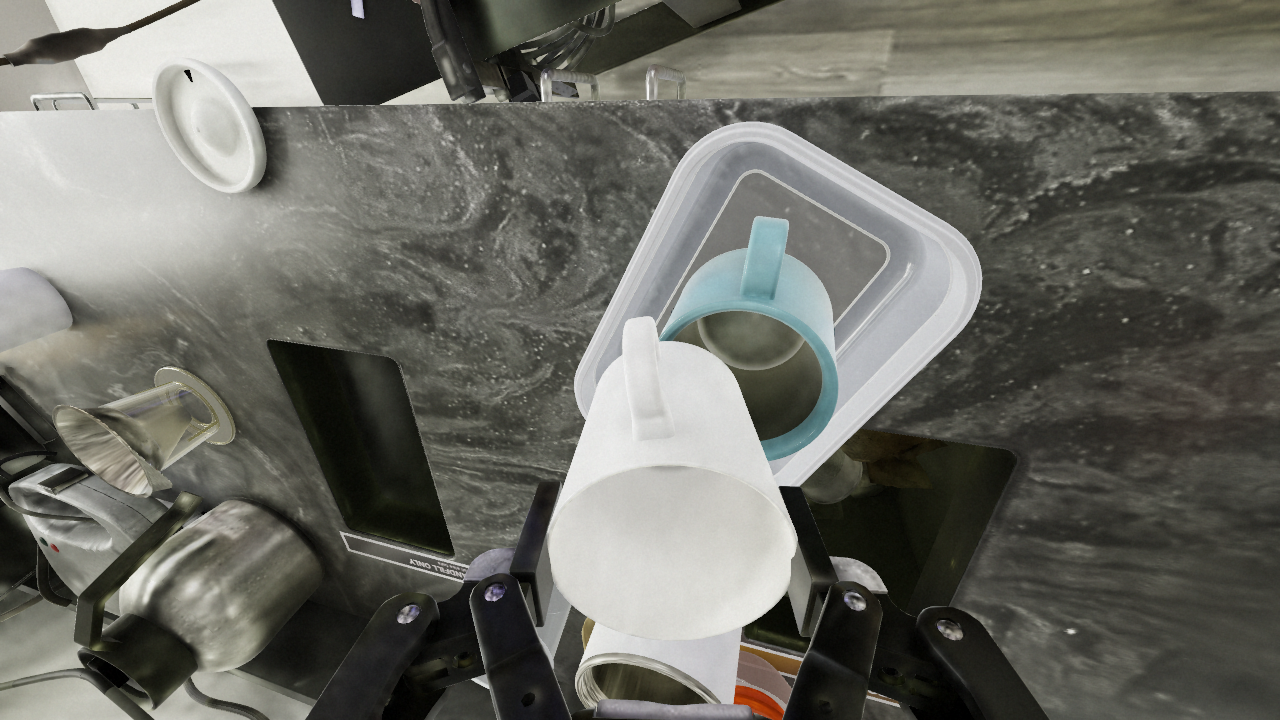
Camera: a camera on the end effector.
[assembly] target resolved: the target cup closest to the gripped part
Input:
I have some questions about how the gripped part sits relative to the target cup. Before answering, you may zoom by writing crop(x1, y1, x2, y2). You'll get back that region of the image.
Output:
crop(470, 170, 920, 620)
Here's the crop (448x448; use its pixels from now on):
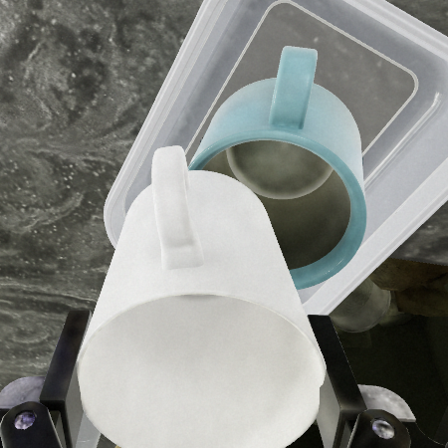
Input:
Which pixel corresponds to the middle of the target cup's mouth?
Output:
(266, 218)
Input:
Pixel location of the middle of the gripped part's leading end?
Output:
(196, 236)
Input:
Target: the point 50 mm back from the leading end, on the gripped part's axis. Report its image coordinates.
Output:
(198, 313)
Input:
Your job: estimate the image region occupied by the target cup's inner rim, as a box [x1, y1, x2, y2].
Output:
[183, 139, 357, 286]
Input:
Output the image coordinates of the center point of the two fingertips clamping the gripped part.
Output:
(198, 317)
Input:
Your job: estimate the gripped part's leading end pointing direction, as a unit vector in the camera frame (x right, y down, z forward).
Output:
[0.04, -0.45, 0.89]
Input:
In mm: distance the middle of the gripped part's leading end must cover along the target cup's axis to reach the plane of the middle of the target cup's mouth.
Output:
9 mm
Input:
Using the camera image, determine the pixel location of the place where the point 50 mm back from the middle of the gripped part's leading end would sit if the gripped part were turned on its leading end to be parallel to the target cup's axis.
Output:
(163, 313)
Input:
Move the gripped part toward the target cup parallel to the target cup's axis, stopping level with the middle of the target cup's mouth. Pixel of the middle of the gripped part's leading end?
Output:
(201, 226)
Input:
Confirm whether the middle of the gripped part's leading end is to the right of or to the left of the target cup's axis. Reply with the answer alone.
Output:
left
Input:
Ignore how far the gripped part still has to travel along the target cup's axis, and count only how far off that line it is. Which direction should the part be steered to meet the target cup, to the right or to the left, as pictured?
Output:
It should be steered to the right.
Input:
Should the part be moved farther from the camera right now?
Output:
No
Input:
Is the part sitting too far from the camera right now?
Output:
Yes
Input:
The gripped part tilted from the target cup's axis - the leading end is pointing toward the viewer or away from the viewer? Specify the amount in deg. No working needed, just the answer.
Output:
away, 4.9°
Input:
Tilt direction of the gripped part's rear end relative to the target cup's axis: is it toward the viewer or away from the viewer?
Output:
toward
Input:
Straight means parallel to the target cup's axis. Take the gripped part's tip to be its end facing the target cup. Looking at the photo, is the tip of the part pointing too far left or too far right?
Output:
It's pointing too far left.
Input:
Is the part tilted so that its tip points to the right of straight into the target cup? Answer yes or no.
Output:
no
